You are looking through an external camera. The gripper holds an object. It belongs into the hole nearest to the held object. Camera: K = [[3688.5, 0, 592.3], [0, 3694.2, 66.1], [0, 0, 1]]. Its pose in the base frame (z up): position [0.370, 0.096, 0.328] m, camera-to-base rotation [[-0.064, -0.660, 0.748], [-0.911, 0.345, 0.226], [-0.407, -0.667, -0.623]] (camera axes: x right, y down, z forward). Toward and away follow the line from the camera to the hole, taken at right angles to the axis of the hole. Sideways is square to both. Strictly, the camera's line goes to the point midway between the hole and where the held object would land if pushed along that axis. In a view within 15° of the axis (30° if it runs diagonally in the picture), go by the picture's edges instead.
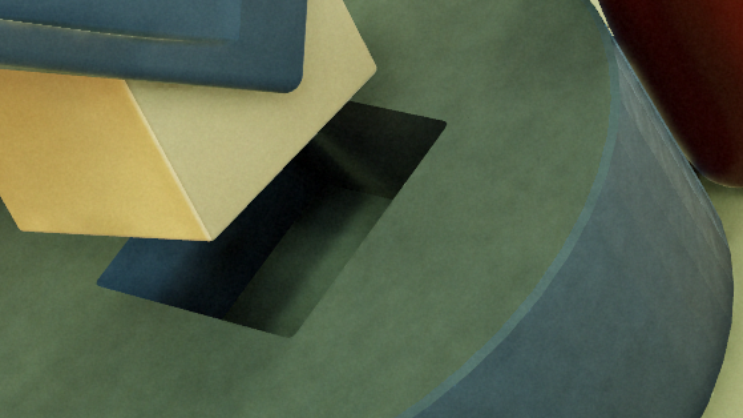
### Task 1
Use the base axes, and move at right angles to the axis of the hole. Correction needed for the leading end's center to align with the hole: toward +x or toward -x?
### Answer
+x
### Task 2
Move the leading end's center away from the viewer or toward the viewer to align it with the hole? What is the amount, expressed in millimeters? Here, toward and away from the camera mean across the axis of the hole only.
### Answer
0.3 mm away
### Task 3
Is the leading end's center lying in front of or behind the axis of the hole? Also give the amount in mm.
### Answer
0.3 mm in front
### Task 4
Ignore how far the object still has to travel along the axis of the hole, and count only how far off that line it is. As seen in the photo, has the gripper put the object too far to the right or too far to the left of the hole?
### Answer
It has put it too far to the left.
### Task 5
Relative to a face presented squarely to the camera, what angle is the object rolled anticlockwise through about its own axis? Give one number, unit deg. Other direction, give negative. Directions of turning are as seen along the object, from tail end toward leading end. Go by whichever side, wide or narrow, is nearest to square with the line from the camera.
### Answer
+36.0
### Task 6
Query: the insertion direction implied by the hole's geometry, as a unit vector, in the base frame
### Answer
[0.00, 0.00, -1.00]
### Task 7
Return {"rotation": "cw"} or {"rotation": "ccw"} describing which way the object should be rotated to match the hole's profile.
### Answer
{"rotation": "cw"}
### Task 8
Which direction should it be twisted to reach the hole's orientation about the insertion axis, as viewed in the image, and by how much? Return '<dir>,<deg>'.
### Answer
clockwise,5.0
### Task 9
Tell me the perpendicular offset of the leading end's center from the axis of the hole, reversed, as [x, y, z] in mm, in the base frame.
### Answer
[1.4, -2.4, 0.0]
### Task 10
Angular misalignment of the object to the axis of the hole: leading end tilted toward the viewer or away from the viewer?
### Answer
toward
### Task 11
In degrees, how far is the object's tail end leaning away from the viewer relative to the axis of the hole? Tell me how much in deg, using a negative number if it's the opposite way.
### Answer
+11.1
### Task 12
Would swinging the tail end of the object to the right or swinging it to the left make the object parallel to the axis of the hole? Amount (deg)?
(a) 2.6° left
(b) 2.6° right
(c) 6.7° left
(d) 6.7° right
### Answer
c
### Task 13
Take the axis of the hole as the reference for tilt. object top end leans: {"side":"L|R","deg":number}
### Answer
{"side":"R","deg":6.7}
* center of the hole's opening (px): [270, 204]
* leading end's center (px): [199, 151]
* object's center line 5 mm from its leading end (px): [178, 113]
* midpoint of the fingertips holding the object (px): [186, 25]
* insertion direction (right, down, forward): [0.41, 0.67, 0.62]
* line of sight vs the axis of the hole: 52.4°
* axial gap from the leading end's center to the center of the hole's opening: 11.3 mm
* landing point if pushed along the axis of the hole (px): [249, 221]
